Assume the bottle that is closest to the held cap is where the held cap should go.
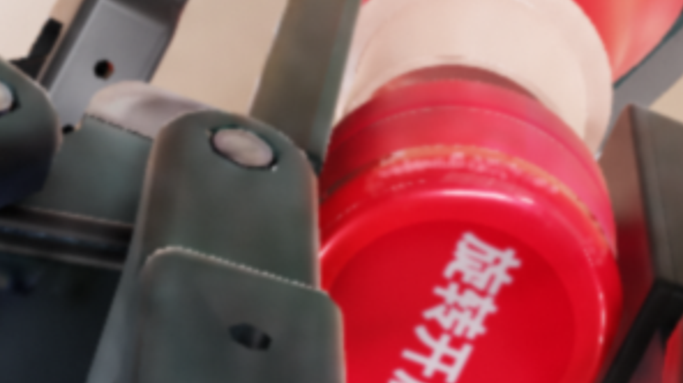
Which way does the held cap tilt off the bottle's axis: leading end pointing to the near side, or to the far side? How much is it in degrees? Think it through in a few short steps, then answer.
Leading end at x=451, y=220
10 mm back along its center line: x=449, y=275
If it were straight, that would be at x=438, y=276
The difference has a component of 3.1 px to the near side
At about 10.21 px/mm, that's 3.1 / 10.21 = 0.3 mm
Its back end leans asin(0.3 / 10) = 2° that way, so its leading end points to the far side
=> far side, 2°
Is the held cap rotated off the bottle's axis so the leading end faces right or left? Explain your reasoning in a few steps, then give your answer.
Leading end at x=451, y=220
10 mm back along its center line: x=449, y=275
If it were straight, that would be at x=438, y=276
The difference has a component of 10.4 px right
At about 11.9 px/mm, that's 10.4 / 11.9 = 0.9 mm
Its back end leans asin(0.9 / 10) = 5° that way, so its leading end points left
=> left
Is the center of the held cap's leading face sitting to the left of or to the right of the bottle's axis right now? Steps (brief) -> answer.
Leading end at x=451, y=220, bottle at x=454, y=171
Gap along the axis ≈ 8.8 mm
Pushed straight on, it lands at x=461, y=176
Its miss has a component of 8.7 px right
Scale that way ≈ 10.67 px/mm
Offset = 8.7 / 10.67 = 0.8 mm
=> right
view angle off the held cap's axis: 27°
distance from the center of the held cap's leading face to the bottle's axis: 0.9 mm
